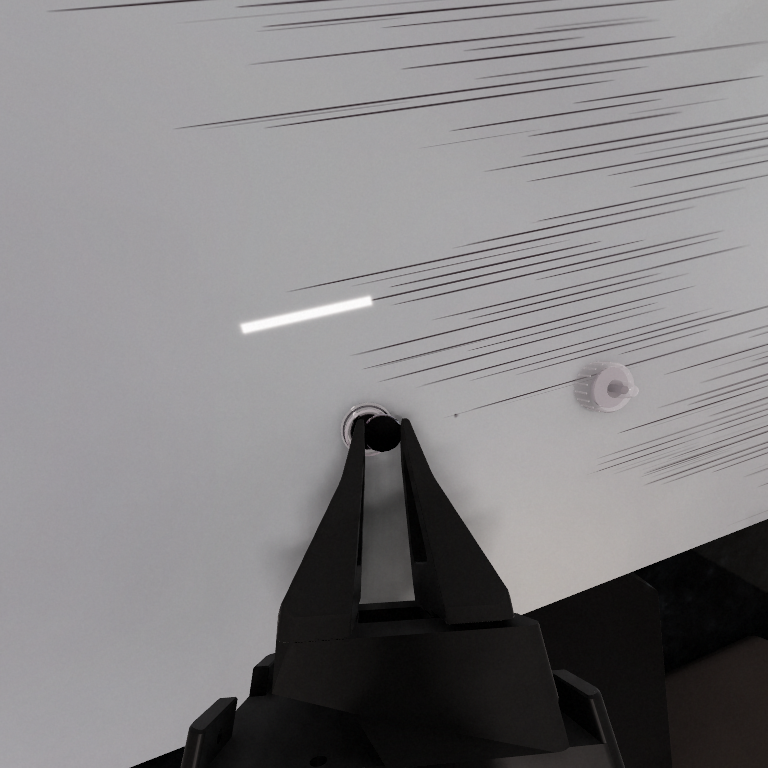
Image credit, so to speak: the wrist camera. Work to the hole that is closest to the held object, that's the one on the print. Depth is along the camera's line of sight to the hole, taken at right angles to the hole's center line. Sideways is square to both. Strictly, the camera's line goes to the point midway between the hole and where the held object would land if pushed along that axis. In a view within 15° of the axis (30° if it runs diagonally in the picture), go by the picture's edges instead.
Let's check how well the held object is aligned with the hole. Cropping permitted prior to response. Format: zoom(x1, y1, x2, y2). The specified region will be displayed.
zoom(320, 350, 450, 480)
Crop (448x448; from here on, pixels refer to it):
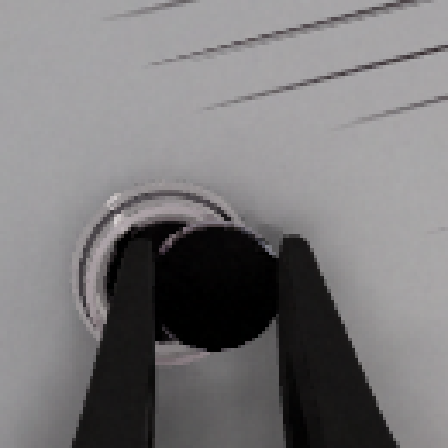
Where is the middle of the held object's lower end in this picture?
(214, 281)
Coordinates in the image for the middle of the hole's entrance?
(169, 286)
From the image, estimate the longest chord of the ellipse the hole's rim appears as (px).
148 px
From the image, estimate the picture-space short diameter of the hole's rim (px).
139 px
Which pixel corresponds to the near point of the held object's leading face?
(189, 223)
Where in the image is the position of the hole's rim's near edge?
(141, 220)
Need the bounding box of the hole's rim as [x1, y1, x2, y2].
[96, 215, 241, 356]
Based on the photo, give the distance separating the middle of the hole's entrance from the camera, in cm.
14.9 cm
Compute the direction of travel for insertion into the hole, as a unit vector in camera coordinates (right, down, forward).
[-0.16, -0.13, 0.98]
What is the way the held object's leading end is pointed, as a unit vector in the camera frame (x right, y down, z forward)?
[-0.06, -0.19, 0.98]
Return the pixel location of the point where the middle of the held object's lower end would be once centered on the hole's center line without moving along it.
(171, 292)
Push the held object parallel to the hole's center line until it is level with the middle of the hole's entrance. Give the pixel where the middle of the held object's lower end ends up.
(212, 276)
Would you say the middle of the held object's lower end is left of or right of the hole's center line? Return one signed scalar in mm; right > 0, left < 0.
6.5
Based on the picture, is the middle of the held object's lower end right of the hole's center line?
yes
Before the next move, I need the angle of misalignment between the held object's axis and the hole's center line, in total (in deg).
7°
